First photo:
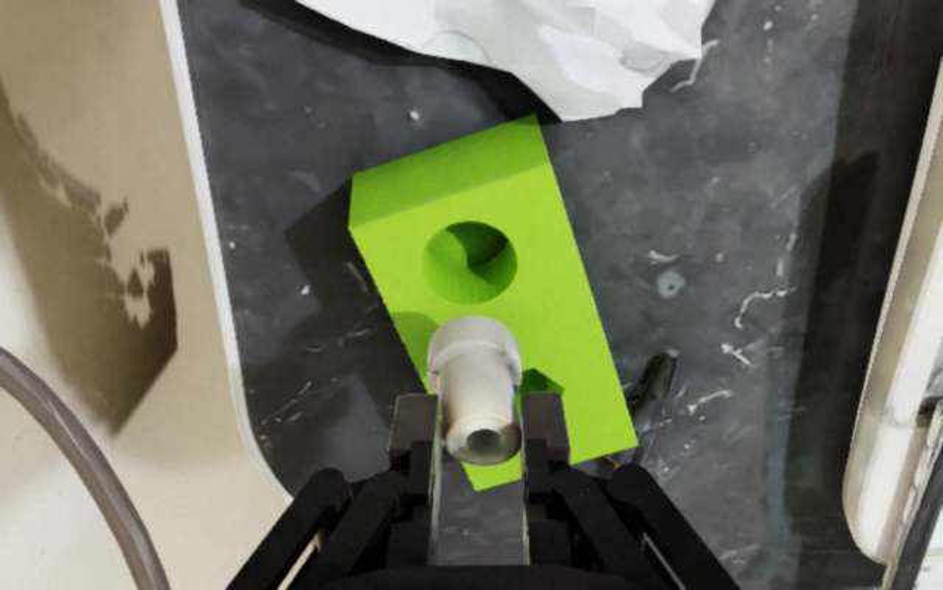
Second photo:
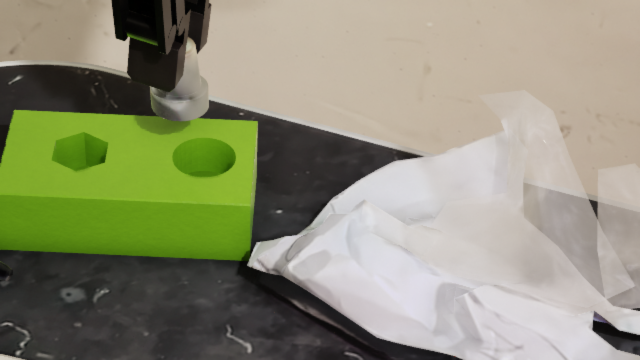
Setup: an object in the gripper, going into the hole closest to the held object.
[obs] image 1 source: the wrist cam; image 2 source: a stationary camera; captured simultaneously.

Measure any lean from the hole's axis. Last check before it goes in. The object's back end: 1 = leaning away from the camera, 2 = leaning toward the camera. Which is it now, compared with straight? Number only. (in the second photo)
1

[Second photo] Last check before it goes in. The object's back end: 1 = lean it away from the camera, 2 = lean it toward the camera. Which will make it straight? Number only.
2

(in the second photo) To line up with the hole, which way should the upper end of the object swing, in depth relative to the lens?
Toward the lens

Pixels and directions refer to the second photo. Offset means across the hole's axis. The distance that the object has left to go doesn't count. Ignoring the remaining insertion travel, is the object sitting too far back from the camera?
Yes.

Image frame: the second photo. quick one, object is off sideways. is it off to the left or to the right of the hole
to the left

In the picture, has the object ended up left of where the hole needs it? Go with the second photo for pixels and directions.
Yes
